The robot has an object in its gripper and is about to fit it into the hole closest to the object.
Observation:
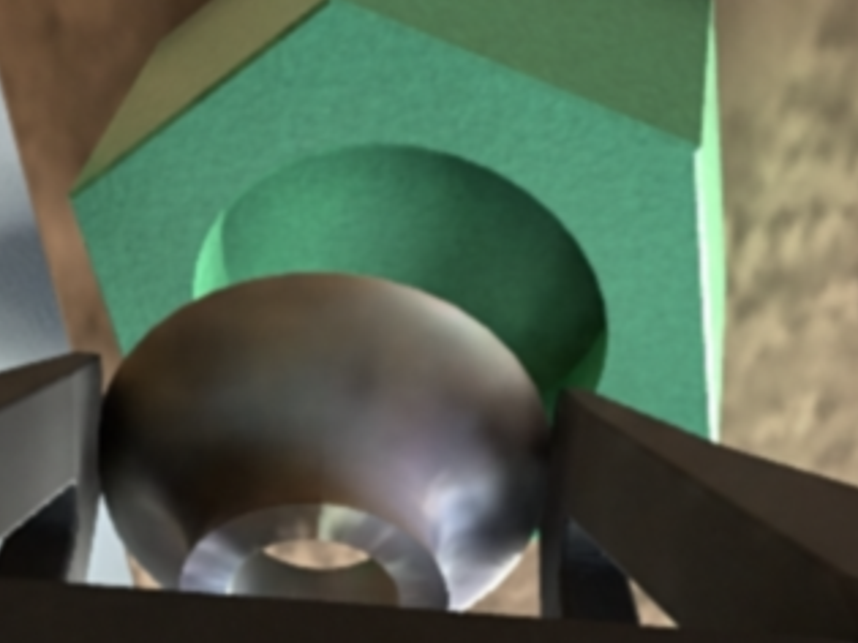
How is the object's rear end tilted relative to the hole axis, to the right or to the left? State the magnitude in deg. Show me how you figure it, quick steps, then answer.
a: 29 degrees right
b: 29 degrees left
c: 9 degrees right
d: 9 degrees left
Leading end at (323, 444)
10 mm back along its center line: (318, 517)
If it were straight, that would be at (301, 514)
The difference has a component of 17.3 px to the right
At about 10.99 px/mm, that's 17.3 / 10.99 = 1.6 mm
Its rear end leans asin(1.6 / 10) = 9° that way, so its leading end points to the left
Final answer: c

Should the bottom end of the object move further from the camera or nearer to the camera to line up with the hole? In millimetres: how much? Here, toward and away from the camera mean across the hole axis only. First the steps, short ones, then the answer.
Leading end at (323, 444), hole at (395, 329)
Gap along the axis ≈ 23.7 mm
Pushed straight in, it lands at (369, 301)
Its miss has a component of 19.1 px nearer to the camera
Scale that way ≈ 7.57 px/mm
Offset = 19.1 / 7.57 = 2.5 mm
Final answer: 2.5 mm further
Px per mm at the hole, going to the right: 9.3
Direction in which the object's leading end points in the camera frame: [0.06, -0.69, 0.72]
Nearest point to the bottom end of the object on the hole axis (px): (354, 473)
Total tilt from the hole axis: 9 degrees
